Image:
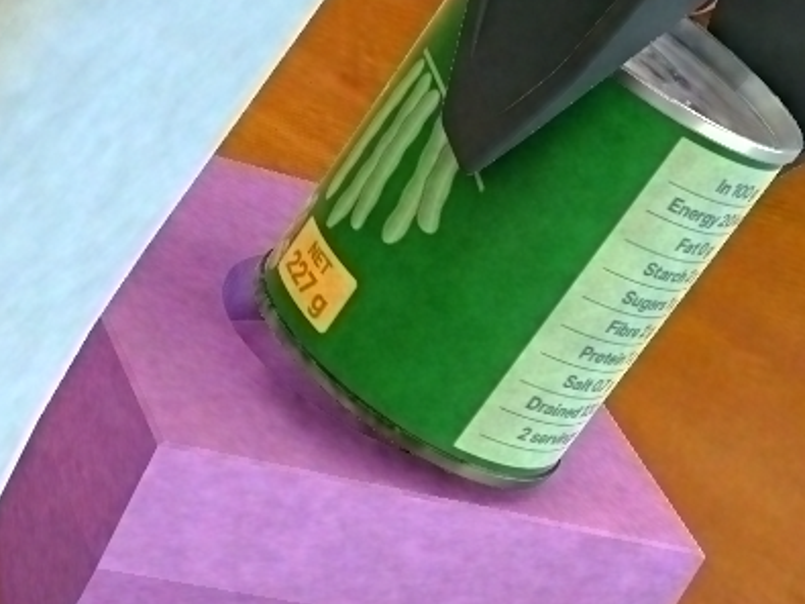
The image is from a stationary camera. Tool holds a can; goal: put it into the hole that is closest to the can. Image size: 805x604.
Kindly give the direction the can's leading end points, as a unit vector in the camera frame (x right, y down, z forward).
[-0.56, 0.75, 0.36]

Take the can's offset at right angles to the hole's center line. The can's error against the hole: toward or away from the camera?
Toward

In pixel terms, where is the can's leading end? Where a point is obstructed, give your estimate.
(405, 369)

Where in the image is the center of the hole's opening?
(388, 357)

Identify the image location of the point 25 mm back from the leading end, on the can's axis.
(479, 268)

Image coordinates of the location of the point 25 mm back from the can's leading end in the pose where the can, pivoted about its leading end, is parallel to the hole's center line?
(464, 261)

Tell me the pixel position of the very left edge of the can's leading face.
(256, 265)

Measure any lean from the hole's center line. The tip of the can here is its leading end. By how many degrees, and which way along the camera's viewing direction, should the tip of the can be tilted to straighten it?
3.3° away from the camera

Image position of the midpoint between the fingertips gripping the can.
(564, 174)

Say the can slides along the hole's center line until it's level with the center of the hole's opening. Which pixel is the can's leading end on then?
(392, 394)

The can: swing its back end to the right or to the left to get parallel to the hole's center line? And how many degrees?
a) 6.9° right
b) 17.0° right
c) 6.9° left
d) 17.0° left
c

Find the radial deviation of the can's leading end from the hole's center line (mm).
15
